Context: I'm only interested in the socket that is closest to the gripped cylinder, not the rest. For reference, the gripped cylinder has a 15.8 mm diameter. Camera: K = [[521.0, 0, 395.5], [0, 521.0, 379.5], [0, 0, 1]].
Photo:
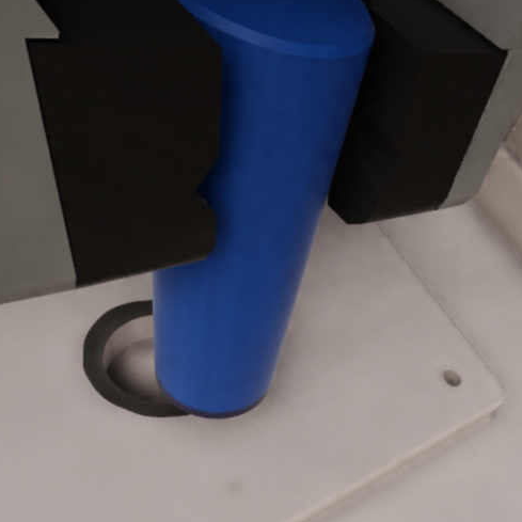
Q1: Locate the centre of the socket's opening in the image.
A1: x=165, y=354
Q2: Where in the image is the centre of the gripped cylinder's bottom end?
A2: x=215, y=371
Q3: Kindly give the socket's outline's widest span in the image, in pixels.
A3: 121 px
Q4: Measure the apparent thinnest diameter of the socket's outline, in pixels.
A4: 92 px
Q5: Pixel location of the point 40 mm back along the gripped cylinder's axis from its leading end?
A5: x=251, y=107
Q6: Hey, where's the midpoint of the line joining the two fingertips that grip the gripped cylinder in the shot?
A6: x=246, y=213
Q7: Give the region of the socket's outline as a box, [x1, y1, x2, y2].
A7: [101, 310, 222, 402]
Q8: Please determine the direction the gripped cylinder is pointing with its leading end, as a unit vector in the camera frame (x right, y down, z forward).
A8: [-0.34, 0.53, 0.78]
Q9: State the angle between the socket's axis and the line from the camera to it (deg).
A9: 34°
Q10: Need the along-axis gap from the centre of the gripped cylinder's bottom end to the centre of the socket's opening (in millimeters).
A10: 7.7 mm
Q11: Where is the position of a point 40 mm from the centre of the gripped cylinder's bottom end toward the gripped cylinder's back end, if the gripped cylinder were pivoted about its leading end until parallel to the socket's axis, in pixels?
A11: x=262, y=114
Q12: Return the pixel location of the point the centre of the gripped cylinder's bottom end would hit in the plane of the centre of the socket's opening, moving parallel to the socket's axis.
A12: x=211, y=398
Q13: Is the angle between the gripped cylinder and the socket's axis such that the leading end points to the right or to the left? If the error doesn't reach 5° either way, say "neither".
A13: neither
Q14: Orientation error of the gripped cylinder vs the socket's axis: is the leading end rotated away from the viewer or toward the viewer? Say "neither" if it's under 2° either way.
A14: neither
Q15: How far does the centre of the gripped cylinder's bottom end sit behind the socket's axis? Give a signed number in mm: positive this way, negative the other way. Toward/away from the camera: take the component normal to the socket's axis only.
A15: -7.1
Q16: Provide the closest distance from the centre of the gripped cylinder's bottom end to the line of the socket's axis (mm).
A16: 10.1 mm
